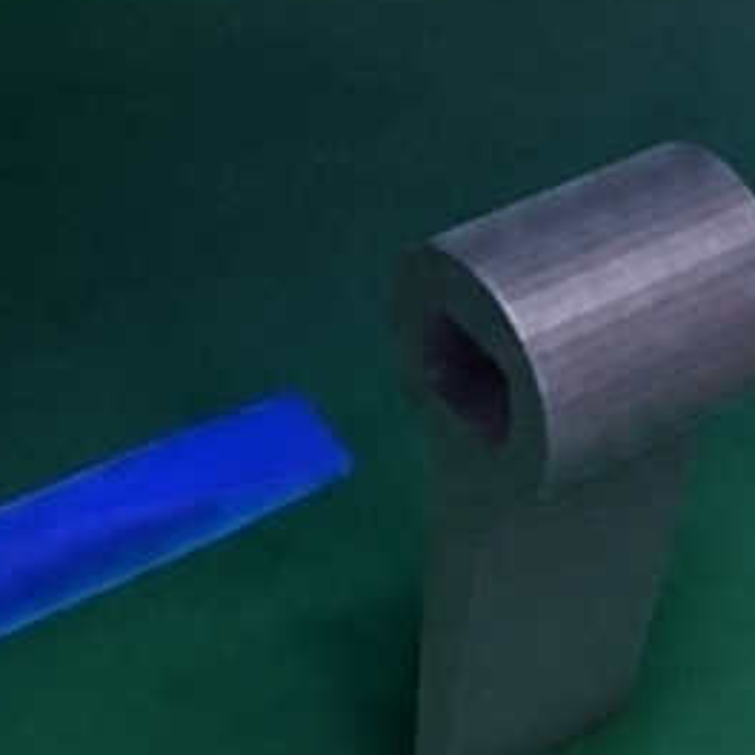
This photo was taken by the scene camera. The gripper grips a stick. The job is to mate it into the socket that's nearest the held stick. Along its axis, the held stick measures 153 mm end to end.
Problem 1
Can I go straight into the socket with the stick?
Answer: Yes. It's lined up and straight, so slide it straight in.
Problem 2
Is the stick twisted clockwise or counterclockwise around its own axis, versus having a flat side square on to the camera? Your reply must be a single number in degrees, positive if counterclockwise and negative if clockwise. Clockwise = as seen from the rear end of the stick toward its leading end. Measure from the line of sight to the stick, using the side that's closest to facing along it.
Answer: 33
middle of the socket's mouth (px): (465, 378)
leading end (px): (325, 429)
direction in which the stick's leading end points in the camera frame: [0.78, -0.44, 0.45]
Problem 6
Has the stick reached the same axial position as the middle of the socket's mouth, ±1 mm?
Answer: no
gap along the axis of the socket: 13.1 mm
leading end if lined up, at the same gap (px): (330, 438)
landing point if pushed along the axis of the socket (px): (461, 369)
